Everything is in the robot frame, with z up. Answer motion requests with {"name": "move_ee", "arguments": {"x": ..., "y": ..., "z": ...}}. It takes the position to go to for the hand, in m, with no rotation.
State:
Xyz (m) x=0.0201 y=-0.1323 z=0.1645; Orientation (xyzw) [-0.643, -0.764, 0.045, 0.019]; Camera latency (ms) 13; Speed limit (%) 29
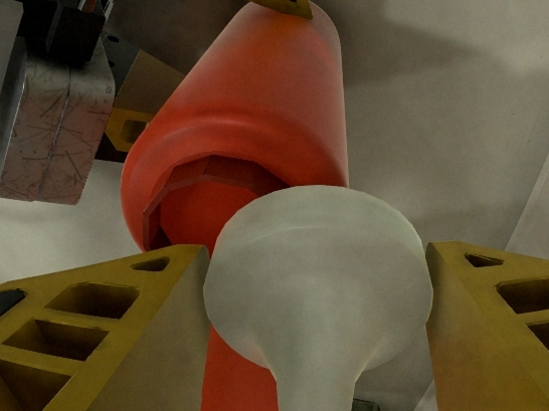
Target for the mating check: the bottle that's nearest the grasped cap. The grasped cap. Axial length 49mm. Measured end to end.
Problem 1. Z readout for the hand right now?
0.1645

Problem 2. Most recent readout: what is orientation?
[-0.643, -0.764, 0.045, 0.019]

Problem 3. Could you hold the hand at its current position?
{"name": "move_ee", "arguments": {"x": 0.0201, "y": -0.1323, "z": 0.1645}}
